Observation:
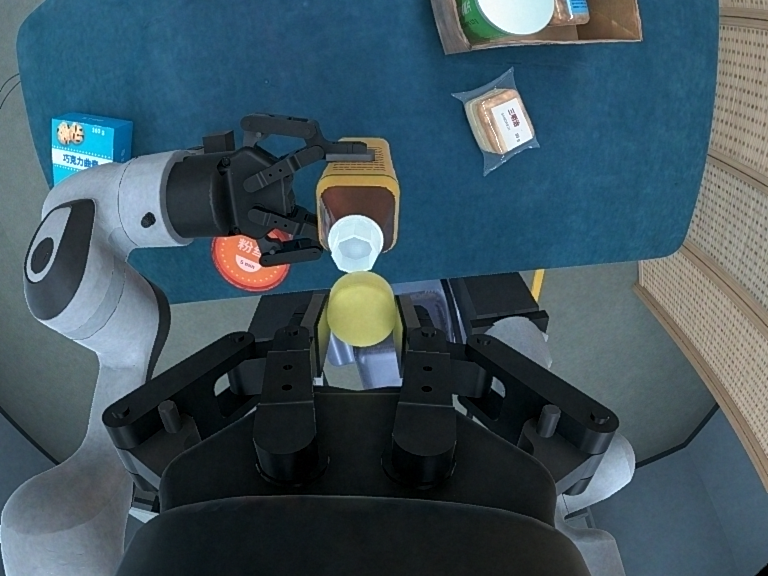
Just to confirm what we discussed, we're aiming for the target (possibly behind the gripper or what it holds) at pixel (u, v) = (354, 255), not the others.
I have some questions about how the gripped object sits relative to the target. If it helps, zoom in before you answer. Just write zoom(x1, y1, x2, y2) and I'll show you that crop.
zoom(300, 170, 470, 340)
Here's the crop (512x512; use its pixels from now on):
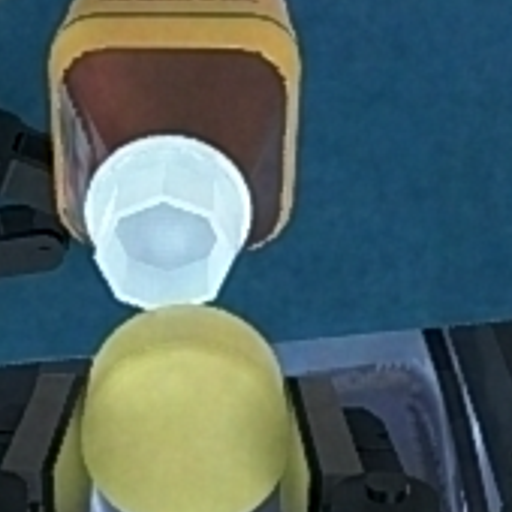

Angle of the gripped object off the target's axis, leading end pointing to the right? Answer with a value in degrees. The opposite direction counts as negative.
0

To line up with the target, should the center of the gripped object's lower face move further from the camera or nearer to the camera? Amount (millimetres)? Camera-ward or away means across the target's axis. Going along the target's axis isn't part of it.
4.5 mm nearer

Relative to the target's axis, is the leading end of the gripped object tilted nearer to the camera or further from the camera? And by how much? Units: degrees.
14° further

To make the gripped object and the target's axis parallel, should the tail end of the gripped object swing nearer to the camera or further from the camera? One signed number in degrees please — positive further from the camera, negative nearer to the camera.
+14
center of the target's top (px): (164, 256)
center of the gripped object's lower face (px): (185, 396)
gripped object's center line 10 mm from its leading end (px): (185, 422)
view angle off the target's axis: 30°
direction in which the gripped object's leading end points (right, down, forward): [-0.06, -0.36, 0.93]
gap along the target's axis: 35.7 mm
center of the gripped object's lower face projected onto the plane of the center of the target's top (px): (190, 279)
